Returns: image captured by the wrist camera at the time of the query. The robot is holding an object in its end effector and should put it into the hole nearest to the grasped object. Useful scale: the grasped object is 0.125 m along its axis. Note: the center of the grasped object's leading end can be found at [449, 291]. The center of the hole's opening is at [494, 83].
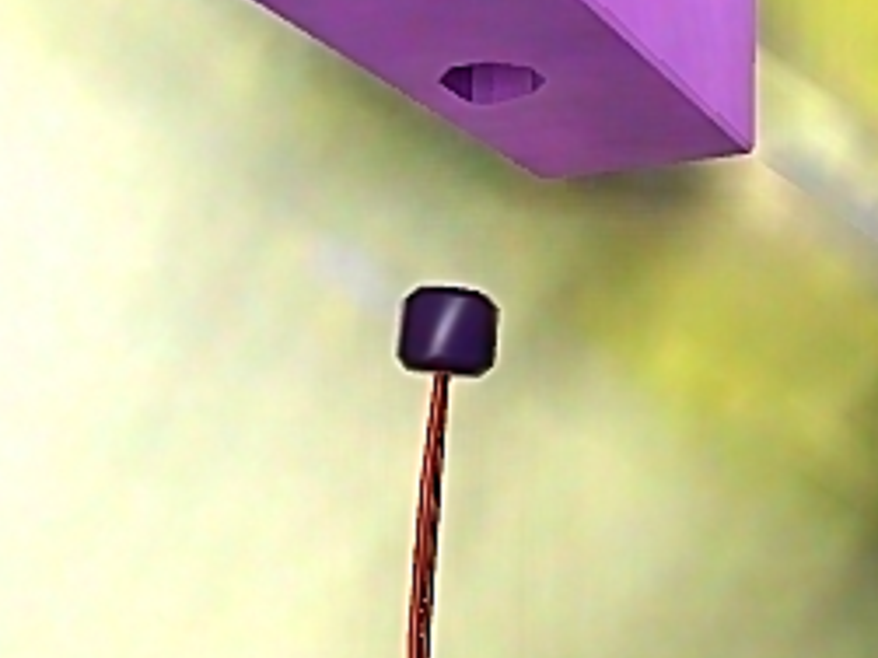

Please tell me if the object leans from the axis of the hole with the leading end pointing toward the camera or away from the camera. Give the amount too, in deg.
toward, 4 degrees
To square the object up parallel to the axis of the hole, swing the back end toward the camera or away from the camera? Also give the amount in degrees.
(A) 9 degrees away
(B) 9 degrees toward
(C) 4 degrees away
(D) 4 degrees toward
D
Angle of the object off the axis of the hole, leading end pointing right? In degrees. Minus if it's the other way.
3
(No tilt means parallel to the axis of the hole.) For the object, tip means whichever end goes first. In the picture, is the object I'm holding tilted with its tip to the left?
No
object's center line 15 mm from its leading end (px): [432, 525]
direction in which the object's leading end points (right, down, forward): [0.07, -1.00, 0.00]
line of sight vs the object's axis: 82 degrees
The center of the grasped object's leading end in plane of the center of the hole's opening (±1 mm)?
no
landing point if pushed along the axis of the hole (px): [452, 78]
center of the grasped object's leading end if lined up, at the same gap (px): [491, 294]
